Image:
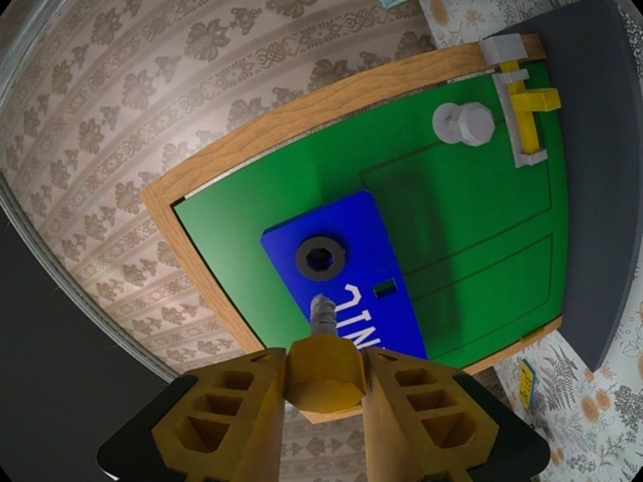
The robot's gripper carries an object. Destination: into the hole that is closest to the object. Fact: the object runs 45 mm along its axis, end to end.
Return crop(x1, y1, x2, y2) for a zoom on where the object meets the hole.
crop(210, 190, 400, 380)
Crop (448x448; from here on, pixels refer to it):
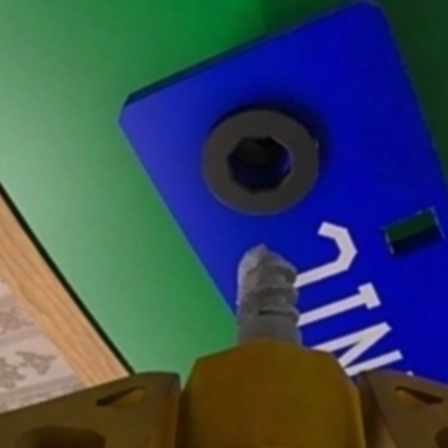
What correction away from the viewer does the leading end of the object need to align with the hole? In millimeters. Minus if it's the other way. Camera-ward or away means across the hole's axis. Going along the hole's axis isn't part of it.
-8.2
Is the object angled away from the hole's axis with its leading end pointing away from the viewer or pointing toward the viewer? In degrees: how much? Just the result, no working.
Toward, 6°
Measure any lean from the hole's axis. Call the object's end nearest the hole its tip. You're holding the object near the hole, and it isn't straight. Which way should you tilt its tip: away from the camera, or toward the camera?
away
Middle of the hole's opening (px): (260, 164)
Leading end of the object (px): (267, 262)
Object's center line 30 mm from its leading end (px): (268, 401)
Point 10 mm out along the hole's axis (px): (259, 189)
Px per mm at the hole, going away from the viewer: 4.4
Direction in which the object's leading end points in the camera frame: [0.00, -0.50, 0.87]
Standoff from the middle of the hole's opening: 21.8 mm
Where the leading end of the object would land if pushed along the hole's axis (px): (267, 199)
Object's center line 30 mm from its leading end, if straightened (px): (267, 388)
